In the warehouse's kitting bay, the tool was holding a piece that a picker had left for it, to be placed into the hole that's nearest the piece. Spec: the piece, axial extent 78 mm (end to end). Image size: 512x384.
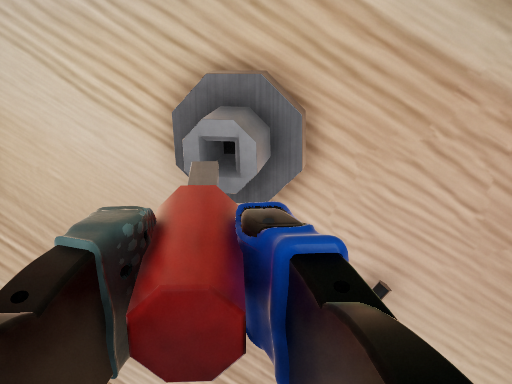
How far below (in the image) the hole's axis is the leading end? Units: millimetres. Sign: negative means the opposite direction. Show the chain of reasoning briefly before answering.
Leading end at (205, 171), hole at (219, 157)
Gap along the axis ≈ 14.8 mm
Pushed straight in, it lands at (220, 157)
Its miss has a component of 0.4 px toward the bottom of the picture
Scale that way ≈ 3.09 px/mm
Offset = 0.4 / 3.09 = 0.1 mm
=> +0.1
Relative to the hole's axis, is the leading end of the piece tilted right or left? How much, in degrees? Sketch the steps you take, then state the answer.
Leading end at (205, 171)
50 mm back along its center line: (196, 254)
If it were straight, that would be at (130, 243)
The difference has a component of 62.0 px right
At about 4.58 px/mm, that's 62.0 / 4.58 = 13.5 mm
Its tail end leans asin(13.5 / 50) = 16° that way, so its leading end points left
=> Left, 16°
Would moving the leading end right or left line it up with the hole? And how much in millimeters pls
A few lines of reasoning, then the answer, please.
Leading end at (205, 171), hole at (219, 157)
Gap along the axis ≈ 14.8 mm
Pushed straight in, it lands at (220, 157)
Its miss has a component of 0.7 px right
Scale that way ≈ 3.09 px/mm
Offset = 0.7 / 3.09 = 0.2 mm
=> Left, 0.2 mm
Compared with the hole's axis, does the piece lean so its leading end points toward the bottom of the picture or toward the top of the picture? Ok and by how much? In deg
Up, 2°
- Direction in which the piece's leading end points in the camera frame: [-0.04, -0.38, 0.93]
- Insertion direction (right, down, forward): [0.23, -0.33, 0.92]
